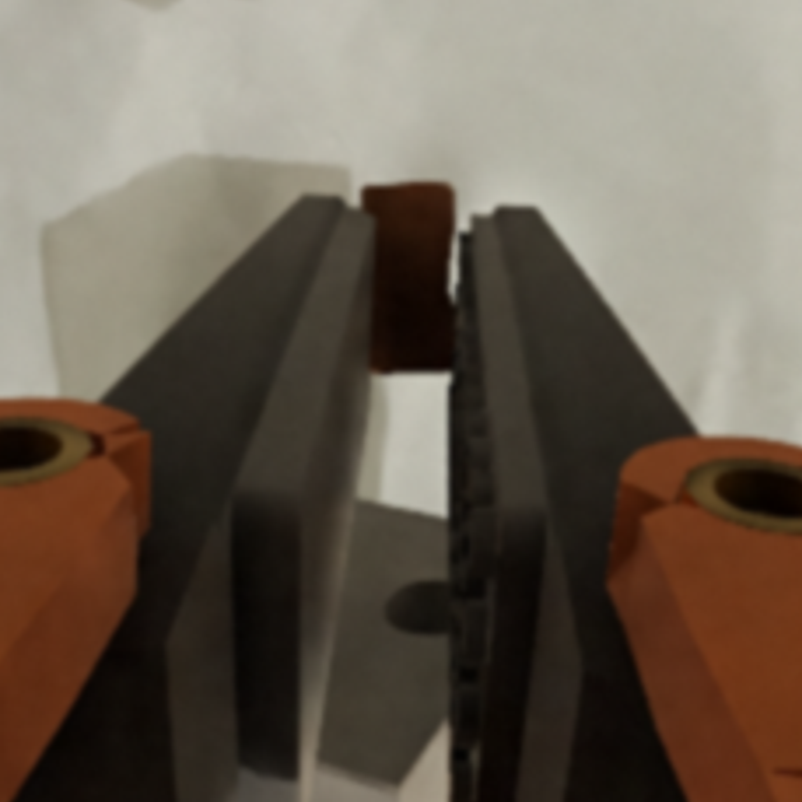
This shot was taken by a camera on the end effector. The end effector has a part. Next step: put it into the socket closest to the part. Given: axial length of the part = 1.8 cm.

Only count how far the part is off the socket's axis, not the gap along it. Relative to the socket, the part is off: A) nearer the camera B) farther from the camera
A

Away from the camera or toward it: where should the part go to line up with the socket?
Away from it

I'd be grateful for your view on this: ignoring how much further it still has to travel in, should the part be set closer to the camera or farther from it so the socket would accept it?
farther

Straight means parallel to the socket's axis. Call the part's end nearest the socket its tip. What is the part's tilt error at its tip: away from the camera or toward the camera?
The tip is off by 15° toward the camera.

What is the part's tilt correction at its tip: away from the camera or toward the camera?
The tip needs 15° away from the camera.

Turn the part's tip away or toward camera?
away

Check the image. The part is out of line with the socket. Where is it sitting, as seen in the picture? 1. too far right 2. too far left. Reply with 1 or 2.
2

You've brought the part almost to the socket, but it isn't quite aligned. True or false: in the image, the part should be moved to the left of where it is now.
False
